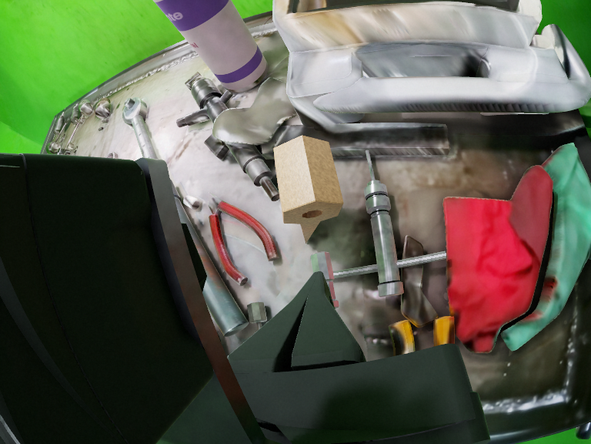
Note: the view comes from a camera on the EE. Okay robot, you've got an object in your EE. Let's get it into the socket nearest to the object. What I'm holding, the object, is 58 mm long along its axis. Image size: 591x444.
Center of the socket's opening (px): [312, 214]
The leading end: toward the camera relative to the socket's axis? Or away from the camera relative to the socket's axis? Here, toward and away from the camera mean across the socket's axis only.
Away
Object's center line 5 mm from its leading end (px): [320, 262]
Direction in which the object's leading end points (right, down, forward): [-0.14, -0.91, 0.38]
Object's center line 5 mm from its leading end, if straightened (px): [320, 262]
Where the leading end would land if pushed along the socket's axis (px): [312, 216]
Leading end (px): [319, 254]
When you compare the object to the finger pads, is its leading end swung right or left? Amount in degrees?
0°
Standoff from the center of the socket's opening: 24.5 mm
